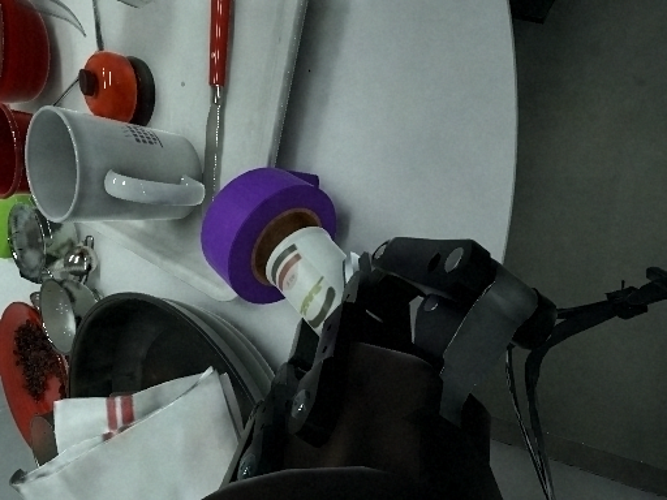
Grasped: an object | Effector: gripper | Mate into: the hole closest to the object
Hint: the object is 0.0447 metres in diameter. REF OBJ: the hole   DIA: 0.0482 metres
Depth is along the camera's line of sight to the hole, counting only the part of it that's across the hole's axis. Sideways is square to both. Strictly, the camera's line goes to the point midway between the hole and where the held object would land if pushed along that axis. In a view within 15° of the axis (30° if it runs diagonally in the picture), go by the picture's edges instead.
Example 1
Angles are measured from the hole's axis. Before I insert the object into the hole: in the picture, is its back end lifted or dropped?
Dropped
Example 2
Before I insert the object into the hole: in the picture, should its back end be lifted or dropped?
Lifted
